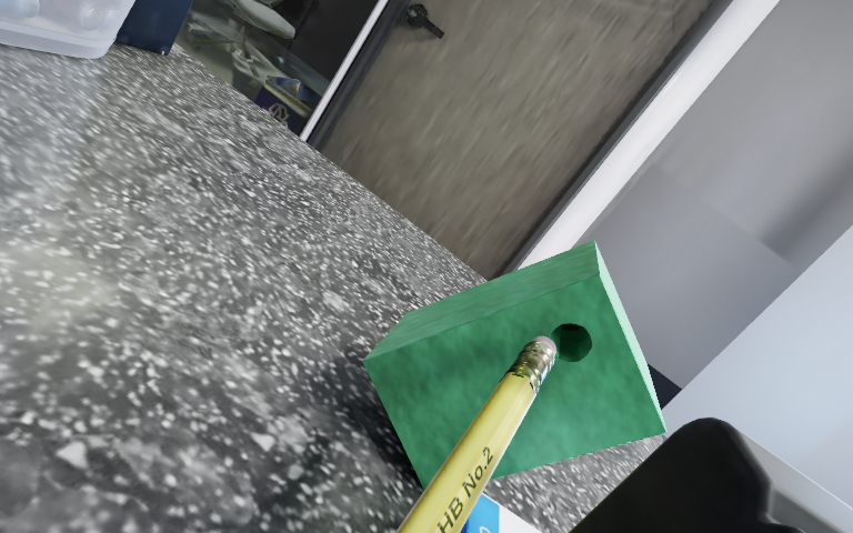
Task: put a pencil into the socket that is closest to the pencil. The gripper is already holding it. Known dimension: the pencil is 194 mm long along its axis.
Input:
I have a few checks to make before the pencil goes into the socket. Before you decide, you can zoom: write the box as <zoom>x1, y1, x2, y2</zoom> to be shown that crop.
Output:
<zoom>490, 280, 630, 420</zoom>
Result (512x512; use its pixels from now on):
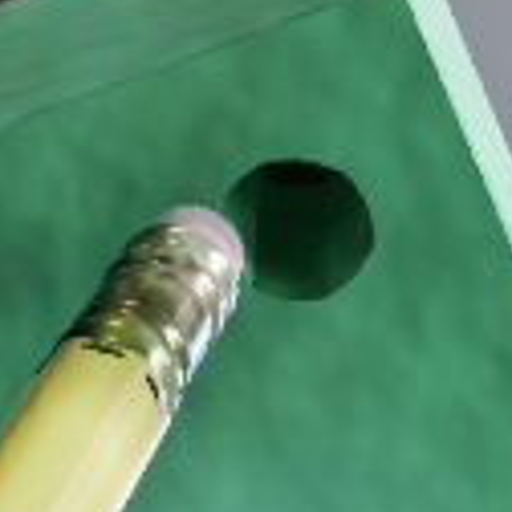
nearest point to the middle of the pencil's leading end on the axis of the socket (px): (293,255)
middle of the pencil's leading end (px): (197,246)
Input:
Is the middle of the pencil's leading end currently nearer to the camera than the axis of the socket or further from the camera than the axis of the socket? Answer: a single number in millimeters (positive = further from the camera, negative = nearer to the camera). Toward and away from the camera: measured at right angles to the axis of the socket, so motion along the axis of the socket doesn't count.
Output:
0.2
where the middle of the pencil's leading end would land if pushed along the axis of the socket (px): (200,223)
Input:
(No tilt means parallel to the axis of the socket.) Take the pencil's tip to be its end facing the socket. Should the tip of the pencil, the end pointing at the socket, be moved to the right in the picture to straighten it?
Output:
No
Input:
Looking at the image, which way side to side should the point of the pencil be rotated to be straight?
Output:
Left
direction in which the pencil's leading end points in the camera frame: [0.44, -0.30, 0.85]
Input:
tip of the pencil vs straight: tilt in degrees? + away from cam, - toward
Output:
-6°
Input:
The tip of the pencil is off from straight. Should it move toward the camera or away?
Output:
away
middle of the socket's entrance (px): (294,230)
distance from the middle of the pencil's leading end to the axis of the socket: 5.9 mm
